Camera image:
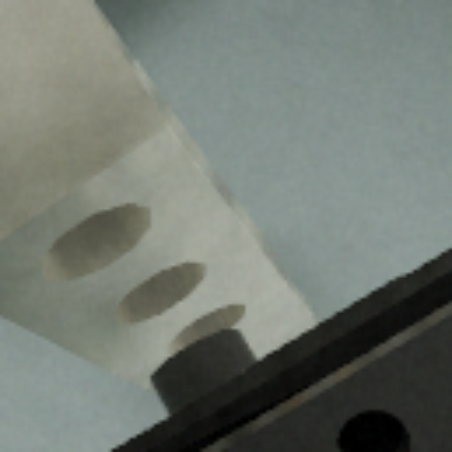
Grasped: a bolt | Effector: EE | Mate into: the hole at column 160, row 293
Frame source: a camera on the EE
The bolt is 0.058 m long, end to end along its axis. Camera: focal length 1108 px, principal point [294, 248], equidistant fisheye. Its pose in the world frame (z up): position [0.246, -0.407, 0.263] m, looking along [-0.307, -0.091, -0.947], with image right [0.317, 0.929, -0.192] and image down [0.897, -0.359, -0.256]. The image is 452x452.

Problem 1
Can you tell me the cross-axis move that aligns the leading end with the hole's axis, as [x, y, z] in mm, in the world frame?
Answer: [0.3, -1.1, -11.1]
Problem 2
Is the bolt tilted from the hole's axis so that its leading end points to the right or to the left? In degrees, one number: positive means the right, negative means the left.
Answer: 1.1
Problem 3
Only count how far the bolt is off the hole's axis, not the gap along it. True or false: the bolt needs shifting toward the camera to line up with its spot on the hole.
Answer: False
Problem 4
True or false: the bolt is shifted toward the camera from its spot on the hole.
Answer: True
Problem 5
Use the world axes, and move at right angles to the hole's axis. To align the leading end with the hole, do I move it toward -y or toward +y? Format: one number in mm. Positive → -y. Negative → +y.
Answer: 1.1
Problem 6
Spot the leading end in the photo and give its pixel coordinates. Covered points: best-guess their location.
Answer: [194, 356]
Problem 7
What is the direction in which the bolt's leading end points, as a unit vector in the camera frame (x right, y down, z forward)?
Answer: [-0.51, -0.82, 0.28]
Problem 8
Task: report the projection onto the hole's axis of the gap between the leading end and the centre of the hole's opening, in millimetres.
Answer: 15.6 mm
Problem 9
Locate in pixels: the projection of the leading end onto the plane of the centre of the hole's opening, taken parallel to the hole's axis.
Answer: [144, 274]
